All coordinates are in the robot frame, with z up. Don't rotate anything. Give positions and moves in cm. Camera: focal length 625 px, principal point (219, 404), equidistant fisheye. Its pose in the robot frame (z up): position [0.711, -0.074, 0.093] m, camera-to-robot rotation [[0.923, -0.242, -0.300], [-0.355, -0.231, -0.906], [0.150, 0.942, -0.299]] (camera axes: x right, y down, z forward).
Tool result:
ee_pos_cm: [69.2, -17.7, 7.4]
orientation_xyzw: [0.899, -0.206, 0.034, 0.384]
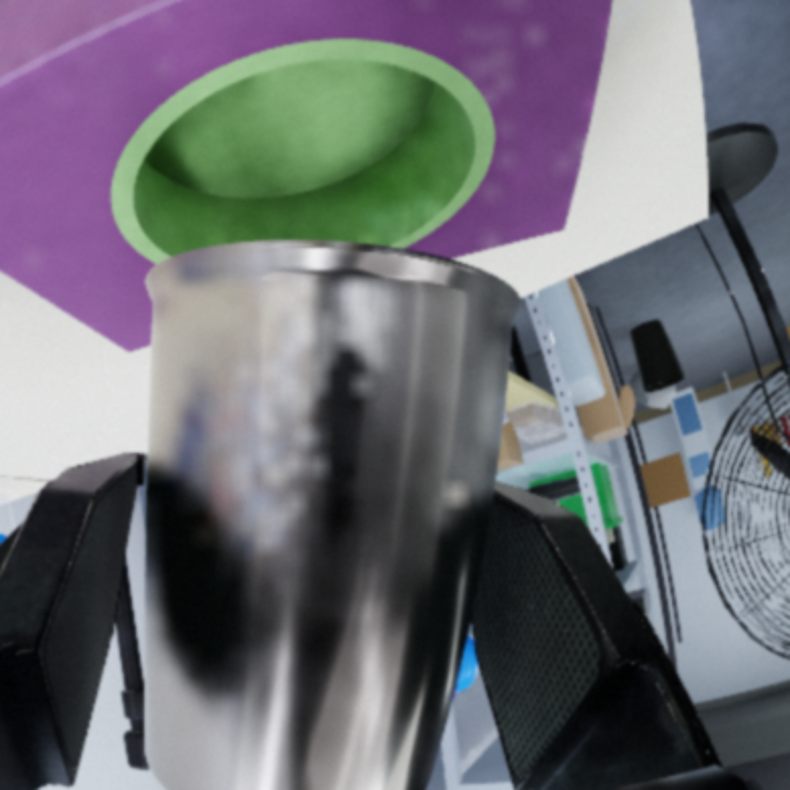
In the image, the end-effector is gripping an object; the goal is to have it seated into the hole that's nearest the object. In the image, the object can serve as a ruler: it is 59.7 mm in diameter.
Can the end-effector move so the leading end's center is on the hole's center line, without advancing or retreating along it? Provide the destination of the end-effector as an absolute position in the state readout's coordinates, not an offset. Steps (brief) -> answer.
Now at [69.2, -17.7, 7.4]
Move by [0.1, 0.1, 0.0]
x: 69.2 + 0.1 = 69.3
y: -17.7 + 0.1 = -17.6
z: 7.4 + 0.0 = 7.4
=> [69.3, -17.6, 7.4]
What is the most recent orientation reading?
[0.899, -0.206, 0.034, 0.384]
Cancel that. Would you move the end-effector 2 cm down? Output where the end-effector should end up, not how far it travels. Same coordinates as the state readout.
[69.2, -17.7, 5.4]
